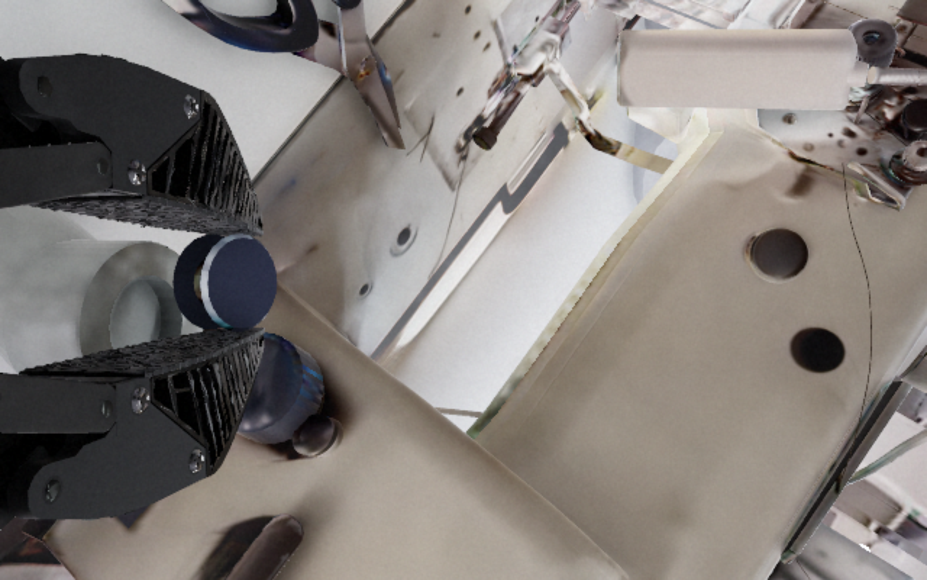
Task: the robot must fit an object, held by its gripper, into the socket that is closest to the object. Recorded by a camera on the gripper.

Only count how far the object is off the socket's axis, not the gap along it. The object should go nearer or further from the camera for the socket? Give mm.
Nearer, 1.6 mm.

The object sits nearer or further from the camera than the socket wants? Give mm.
Further, 1.6 mm.

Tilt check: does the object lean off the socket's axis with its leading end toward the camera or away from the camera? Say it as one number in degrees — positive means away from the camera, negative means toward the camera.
11

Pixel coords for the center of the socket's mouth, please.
(148, 324)

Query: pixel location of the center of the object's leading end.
(210, 281)

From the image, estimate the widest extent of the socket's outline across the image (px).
99

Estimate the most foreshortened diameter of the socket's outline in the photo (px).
72

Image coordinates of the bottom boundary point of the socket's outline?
(144, 373)

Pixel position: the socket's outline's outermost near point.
(108, 323)

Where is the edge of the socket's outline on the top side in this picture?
(151, 275)

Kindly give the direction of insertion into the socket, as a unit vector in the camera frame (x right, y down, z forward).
[-0.94, -0.03, 0.34]

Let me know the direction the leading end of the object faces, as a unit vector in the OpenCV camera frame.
[-0.85, -0.03, 0.52]

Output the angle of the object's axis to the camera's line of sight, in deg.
39

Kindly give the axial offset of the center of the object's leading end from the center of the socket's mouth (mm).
18.8

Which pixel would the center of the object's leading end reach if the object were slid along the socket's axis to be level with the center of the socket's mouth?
(155, 279)

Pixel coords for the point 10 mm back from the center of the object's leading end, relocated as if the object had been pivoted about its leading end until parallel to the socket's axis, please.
(241, 283)
